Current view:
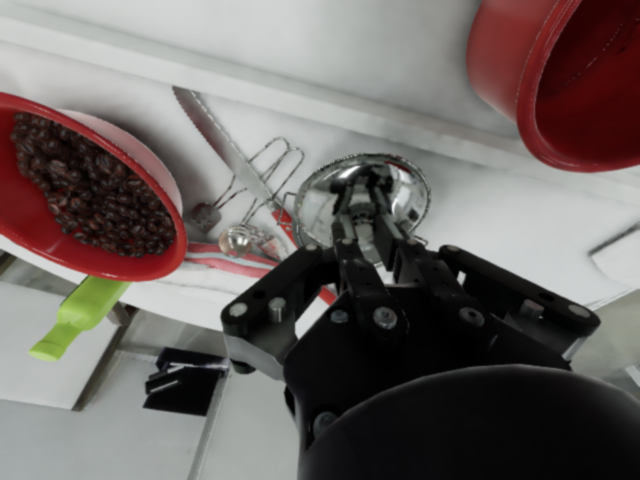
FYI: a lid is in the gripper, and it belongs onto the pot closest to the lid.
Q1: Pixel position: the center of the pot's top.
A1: (352, 234)
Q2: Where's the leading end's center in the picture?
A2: (360, 210)
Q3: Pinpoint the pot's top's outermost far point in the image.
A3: (355, 273)
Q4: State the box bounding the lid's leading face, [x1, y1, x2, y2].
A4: [293, 150, 430, 249]
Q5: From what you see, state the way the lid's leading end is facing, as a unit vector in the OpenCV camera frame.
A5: [0.00, -0.79, 0.62]
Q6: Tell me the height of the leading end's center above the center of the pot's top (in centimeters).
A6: 0.81
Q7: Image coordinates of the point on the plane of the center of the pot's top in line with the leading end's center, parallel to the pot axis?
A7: (359, 203)
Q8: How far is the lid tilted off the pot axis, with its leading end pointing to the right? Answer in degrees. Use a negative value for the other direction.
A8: -2
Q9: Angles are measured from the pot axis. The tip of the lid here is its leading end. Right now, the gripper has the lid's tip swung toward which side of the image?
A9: Left
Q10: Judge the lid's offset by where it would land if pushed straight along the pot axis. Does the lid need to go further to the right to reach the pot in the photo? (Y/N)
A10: N
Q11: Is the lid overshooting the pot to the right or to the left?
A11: right
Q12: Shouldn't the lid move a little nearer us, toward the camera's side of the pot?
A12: No
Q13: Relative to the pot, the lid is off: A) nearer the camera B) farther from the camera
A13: A
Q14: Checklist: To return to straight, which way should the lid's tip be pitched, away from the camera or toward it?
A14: The tip should be pitched 10° away from the camera.
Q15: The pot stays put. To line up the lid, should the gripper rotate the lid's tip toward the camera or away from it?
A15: Rotate the tip 10° away from the camera.
